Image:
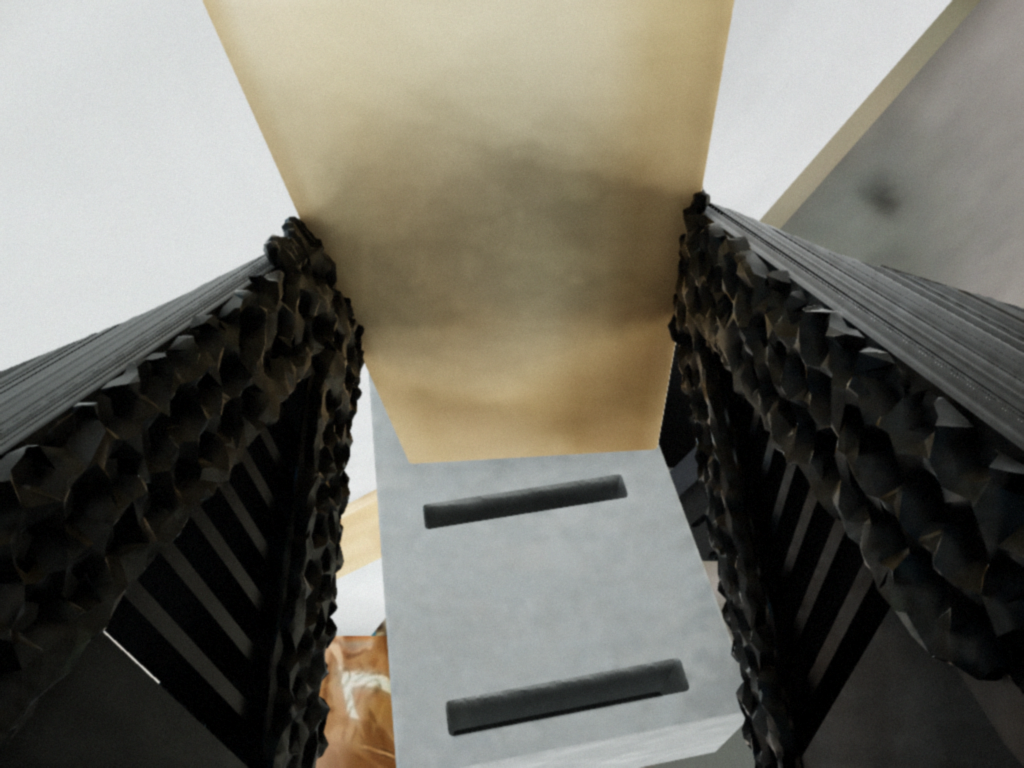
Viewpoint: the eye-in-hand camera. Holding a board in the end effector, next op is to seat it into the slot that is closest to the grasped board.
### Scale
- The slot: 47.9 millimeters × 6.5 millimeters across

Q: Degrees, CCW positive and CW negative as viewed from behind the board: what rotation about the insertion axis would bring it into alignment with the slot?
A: 9°
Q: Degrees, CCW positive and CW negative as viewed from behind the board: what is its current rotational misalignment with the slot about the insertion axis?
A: -9°
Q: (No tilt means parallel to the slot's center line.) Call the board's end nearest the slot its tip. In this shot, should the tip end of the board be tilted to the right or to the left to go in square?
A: It should be tilted to the left.
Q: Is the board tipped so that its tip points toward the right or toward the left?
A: Its tip points toward the right.
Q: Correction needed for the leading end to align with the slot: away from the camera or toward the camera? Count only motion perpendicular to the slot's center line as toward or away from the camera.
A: Away
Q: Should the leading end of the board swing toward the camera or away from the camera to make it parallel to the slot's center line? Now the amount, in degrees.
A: Toward, 5°
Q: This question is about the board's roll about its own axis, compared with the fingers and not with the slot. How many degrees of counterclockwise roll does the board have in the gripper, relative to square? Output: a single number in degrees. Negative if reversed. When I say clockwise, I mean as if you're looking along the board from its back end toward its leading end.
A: 0
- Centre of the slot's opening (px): (526, 500)
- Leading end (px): (531, 445)
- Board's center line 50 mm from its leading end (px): (507, 264)
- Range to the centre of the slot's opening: 17.0 cm
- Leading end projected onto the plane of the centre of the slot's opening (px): (528, 528)
